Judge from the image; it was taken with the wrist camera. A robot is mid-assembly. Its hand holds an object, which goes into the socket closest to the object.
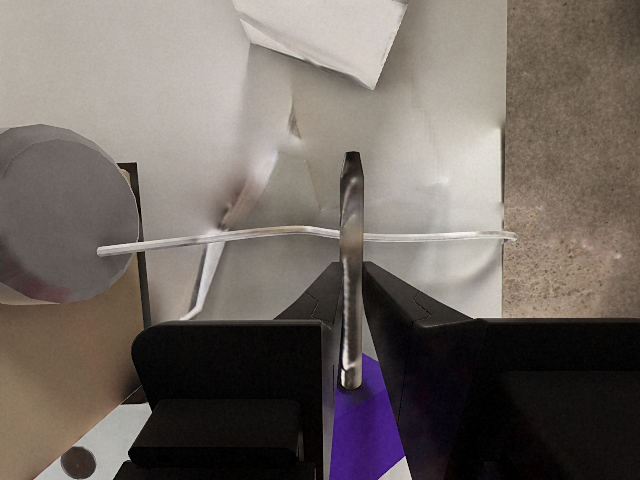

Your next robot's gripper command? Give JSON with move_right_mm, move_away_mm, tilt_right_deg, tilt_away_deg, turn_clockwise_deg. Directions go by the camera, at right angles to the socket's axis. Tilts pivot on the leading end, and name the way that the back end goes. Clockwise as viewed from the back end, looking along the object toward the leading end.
{"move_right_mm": -0.2, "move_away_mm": 6.3, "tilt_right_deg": -1, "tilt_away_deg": 2, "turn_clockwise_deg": 0}
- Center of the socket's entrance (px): [349, 381]
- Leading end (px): [350, 385]
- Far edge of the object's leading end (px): [350, 378]
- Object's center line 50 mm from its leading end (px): [351, 276]
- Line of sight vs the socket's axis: 57 deg
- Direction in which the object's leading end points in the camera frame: [0.01, 0.99, 0.11]
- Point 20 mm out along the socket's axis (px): [349, 340]
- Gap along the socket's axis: 2 mm
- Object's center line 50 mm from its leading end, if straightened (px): [348, 275]
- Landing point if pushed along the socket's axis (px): [350, 390]
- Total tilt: 2 deg
